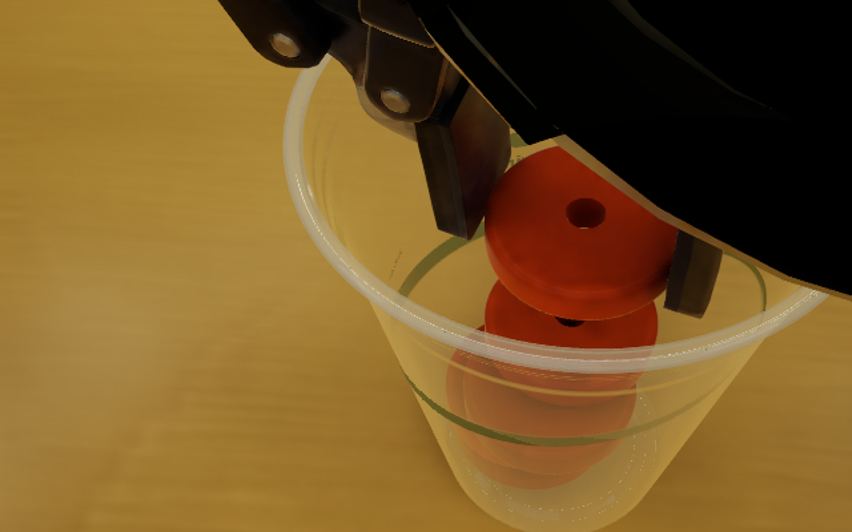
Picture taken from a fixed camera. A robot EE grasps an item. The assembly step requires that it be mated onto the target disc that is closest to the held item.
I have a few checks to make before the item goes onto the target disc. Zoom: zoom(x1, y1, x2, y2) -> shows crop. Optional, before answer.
zoom(350, 80, 770, 500)
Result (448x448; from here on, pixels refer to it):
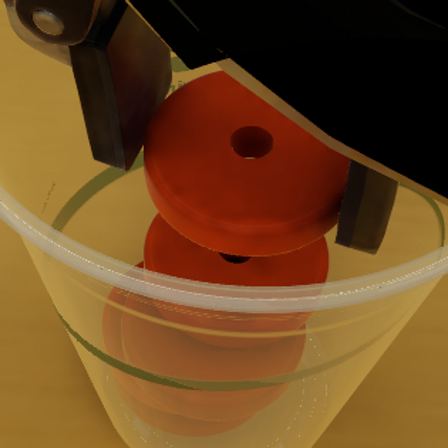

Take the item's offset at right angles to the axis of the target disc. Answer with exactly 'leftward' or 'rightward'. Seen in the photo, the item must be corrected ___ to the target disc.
leftward

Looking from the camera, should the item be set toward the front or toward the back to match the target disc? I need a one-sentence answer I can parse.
It should be set toward the back.

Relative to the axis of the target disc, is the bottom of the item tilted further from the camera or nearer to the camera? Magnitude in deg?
further, 0.8 deg
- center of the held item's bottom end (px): [248, 173]
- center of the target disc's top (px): [236, 247]
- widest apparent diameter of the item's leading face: 210 px
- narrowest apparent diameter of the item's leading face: 163 px
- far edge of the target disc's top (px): [244, 176]
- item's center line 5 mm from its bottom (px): [250, 156]
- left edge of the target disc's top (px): [145, 237]
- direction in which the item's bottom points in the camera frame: [0.06, 0.60, 0.80]
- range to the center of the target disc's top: 22.2 cm
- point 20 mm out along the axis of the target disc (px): [242, 188]
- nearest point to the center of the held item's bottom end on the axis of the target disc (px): [245, 159]
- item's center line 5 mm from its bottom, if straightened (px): [250, 156]
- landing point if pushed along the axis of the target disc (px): [238, 261]
